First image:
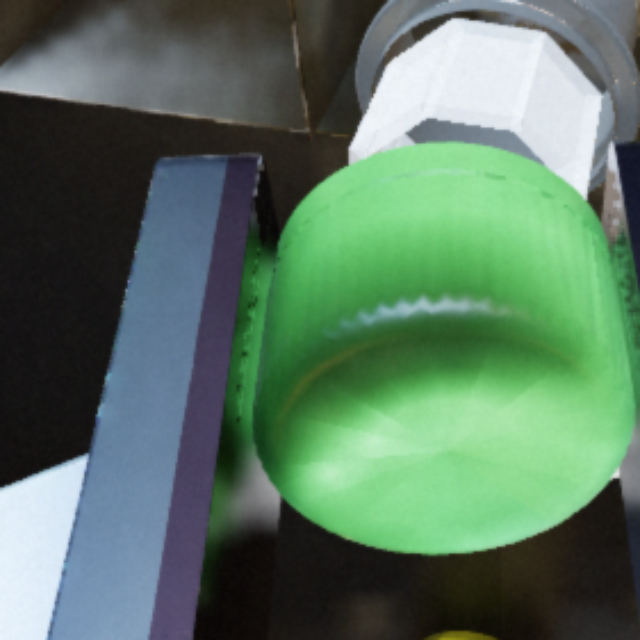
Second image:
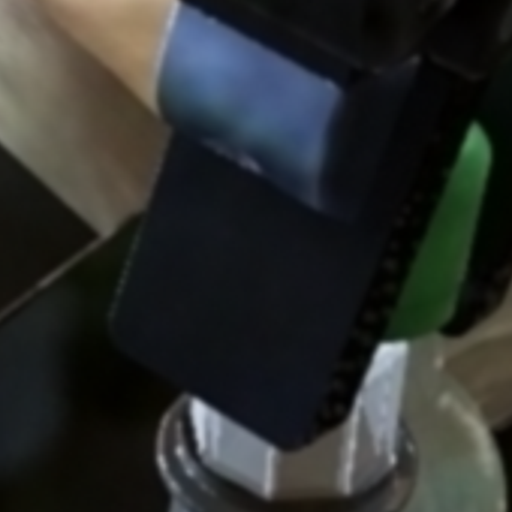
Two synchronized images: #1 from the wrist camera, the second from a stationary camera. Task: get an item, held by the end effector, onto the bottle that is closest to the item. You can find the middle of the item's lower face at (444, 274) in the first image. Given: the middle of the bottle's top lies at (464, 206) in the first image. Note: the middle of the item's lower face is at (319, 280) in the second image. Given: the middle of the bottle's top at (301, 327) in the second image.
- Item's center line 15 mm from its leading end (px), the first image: (447, 426)
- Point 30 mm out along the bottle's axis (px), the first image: (367, 519)
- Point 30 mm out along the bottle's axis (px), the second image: (329, 52)
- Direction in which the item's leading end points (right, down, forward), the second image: [-0.15, 0.85, 0.50]
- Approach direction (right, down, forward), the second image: [-0.04, 0.75, 0.66]
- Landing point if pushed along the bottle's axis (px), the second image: (313, 335)
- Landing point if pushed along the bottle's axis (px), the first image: (461, 221)

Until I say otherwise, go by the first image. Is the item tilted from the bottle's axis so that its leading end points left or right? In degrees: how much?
Left, 12°

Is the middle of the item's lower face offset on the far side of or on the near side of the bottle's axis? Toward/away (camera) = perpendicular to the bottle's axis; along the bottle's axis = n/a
Far side

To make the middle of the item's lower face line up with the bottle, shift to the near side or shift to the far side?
Near side

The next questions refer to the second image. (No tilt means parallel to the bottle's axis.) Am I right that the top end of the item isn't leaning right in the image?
No

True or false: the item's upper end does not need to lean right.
true

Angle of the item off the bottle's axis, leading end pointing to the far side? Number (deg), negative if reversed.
-11
